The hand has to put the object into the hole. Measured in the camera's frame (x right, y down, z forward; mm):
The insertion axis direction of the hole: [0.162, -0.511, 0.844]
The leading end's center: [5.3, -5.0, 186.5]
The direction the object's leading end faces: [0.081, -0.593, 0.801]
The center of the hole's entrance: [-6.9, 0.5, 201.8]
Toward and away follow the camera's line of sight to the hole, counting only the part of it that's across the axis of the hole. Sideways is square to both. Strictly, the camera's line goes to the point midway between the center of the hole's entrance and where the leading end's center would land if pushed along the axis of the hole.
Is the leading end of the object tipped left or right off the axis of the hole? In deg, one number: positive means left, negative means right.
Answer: 6
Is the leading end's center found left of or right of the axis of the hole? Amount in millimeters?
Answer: 9.7 mm right
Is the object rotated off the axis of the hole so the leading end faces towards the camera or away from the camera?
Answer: towards
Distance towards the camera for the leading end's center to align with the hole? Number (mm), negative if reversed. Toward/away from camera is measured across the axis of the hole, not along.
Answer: -15.9
